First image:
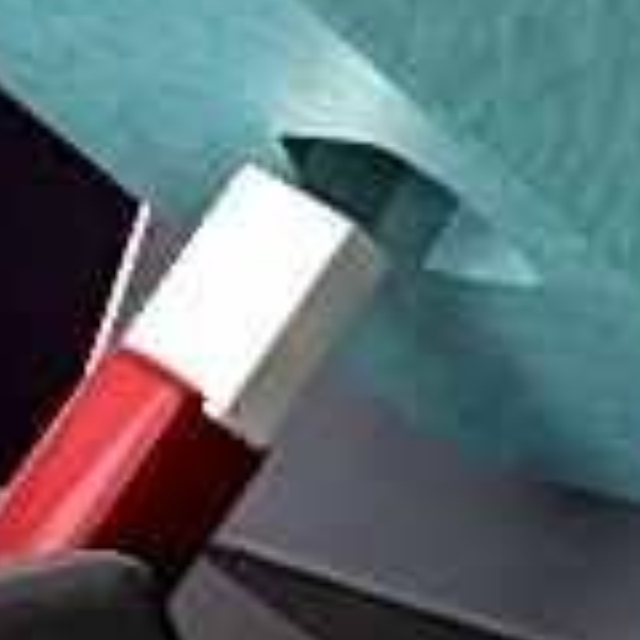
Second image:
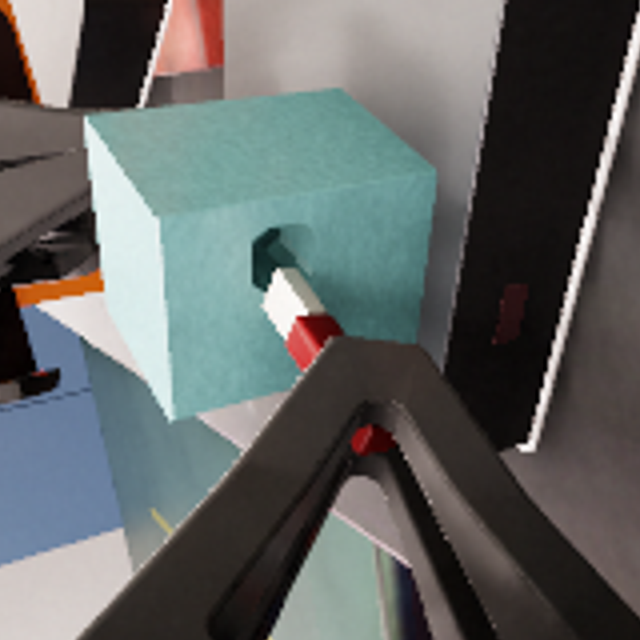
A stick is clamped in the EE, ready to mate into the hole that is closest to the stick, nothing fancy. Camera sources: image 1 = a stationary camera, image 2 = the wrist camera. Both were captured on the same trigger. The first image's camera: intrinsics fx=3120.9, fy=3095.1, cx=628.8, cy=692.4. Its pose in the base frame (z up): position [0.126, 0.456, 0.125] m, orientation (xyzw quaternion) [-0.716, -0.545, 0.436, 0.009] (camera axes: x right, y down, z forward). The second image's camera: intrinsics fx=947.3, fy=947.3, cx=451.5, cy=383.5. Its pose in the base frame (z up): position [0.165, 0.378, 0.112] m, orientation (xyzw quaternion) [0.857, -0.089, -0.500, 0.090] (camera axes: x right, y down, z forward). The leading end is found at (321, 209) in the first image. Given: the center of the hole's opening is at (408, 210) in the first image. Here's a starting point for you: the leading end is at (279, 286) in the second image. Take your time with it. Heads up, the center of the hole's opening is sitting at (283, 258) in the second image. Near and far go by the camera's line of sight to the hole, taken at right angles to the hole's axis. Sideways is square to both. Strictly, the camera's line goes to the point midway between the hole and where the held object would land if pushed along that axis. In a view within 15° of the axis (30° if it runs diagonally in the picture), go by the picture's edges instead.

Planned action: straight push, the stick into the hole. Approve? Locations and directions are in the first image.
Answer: No. Swing the stick's rear end 3° right and 10° to the near side, pivoting on its leading end. Move the stick 3.2 mm right and 3.1 mm to the near side. Then guide it straight in.
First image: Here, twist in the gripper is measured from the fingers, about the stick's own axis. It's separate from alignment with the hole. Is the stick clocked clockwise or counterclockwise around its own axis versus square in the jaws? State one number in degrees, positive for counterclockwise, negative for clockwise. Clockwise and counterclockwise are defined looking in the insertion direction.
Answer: -14
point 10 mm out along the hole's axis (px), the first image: (290, 399)
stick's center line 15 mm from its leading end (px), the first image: (130, 485)
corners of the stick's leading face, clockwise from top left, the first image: (245, 160), (352, 220), (399, 259), (292, 199)
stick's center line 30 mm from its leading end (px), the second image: (370, 420)
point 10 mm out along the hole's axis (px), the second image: (310, 291)
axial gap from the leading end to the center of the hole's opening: 1.2 mm
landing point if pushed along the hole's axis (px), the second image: (275, 282)
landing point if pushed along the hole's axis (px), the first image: (335, 187)
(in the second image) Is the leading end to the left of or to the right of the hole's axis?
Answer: left
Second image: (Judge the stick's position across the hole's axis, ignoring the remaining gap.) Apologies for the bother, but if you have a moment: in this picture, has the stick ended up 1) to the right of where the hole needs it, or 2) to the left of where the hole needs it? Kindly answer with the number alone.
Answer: 2
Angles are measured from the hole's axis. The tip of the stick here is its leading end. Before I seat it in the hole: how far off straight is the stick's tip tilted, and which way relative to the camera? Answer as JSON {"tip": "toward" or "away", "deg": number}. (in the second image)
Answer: {"tip": "toward", "deg": 9}
